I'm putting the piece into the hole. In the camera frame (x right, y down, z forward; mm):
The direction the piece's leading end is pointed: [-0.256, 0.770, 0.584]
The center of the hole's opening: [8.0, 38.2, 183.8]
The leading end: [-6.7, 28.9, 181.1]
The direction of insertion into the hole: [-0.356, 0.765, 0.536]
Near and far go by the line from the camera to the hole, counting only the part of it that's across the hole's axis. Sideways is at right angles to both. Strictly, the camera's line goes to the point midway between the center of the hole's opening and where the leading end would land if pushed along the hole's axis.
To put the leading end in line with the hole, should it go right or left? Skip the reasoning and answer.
right
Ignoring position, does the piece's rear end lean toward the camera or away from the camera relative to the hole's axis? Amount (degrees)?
toward, 4 deg
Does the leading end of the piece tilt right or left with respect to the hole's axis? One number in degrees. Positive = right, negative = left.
5
